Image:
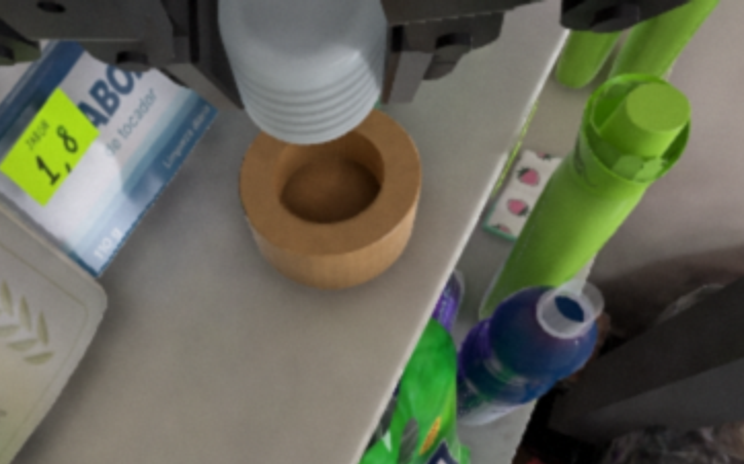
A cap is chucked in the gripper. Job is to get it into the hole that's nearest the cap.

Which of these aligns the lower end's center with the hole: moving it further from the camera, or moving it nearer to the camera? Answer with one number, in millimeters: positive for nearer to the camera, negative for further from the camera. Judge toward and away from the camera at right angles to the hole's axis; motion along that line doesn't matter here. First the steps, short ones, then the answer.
Lower end at (310, 75), hole at (327, 174)
Gap along the axis ≈ 36.7 mm
Pushed straight in, it lands at (322, 178)
Its miss has a component of 3.6 px nearer to the camera
Scale that way ≈ 3.08 px/mm
Offset = 3.6 / 3.08 = 1.2 mm
So: -1.2
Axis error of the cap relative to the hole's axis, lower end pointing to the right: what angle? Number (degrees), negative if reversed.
1
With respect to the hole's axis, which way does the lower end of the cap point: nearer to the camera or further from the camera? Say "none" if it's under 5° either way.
further
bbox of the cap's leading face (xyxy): [239, 8, 384, 144]
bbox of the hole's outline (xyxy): [272, 127, 384, 223]
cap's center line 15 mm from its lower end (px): (303, 26)
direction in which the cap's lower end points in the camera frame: [0.13, 0.11, 0.99]
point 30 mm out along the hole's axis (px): (319, 93)
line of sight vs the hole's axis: 35°
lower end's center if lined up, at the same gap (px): (317, 70)
